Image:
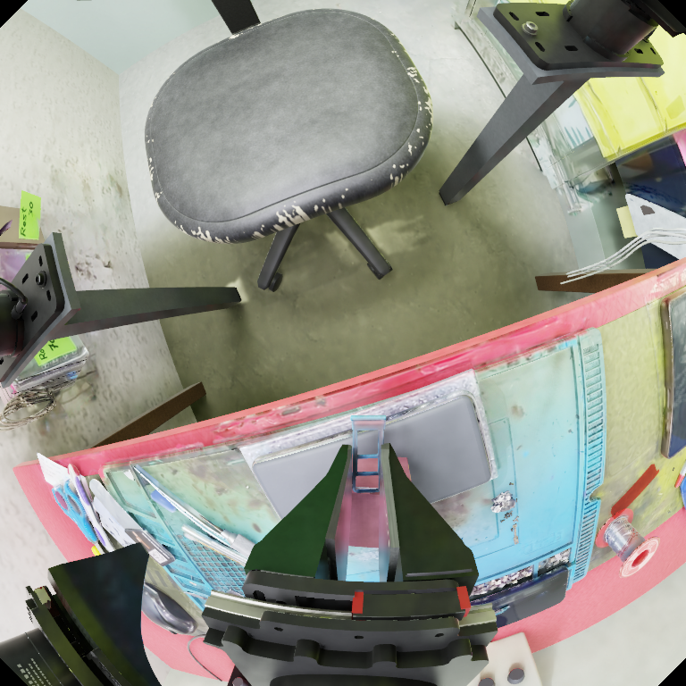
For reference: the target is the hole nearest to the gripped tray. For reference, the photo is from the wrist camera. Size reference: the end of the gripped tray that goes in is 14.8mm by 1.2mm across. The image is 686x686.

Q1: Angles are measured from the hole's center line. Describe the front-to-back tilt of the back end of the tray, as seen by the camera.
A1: Leaning away from the camera
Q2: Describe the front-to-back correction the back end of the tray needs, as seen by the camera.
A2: Leaning toward the camera
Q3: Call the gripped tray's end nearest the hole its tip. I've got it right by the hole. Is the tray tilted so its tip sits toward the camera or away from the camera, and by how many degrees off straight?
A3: Tip toward the camera, 3°
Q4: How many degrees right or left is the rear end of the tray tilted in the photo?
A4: 4° left.
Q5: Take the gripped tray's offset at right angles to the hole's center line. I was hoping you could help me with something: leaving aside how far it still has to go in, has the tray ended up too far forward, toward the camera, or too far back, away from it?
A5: forward
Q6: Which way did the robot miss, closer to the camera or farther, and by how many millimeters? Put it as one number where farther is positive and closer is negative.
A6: -7.6 mm
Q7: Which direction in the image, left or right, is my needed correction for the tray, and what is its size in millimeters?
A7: Right, 1.3 mm
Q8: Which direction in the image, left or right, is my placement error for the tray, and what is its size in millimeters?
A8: Left, 1.3 mm
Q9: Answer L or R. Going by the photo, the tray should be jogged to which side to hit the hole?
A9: R
